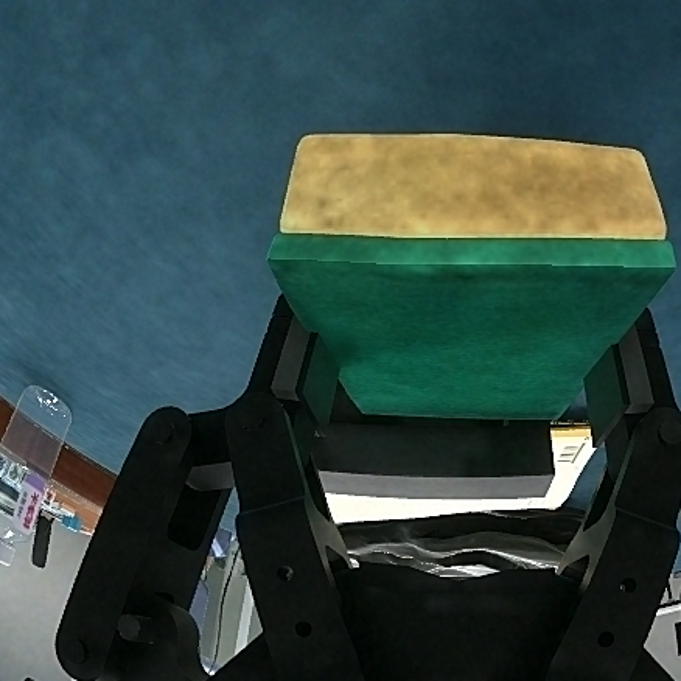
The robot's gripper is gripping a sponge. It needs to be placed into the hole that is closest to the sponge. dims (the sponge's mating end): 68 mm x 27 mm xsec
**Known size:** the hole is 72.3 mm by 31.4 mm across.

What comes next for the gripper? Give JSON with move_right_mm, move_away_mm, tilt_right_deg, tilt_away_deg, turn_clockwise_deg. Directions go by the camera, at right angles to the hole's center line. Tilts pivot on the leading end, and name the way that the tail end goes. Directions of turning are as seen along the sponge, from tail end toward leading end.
{"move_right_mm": -19.3, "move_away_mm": 3.5, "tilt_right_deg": 1, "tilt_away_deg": 16, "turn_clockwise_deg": -1}
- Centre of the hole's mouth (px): [405, 387]
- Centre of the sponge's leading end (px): [460, 383]
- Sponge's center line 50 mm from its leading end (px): [463, 324]
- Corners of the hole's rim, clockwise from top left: [317, 351], [504, 353], [509, 426], [301, 420]
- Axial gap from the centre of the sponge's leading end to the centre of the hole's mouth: 5 mm
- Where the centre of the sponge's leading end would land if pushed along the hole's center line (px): [460, 391]
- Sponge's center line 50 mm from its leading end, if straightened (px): [459, 281]
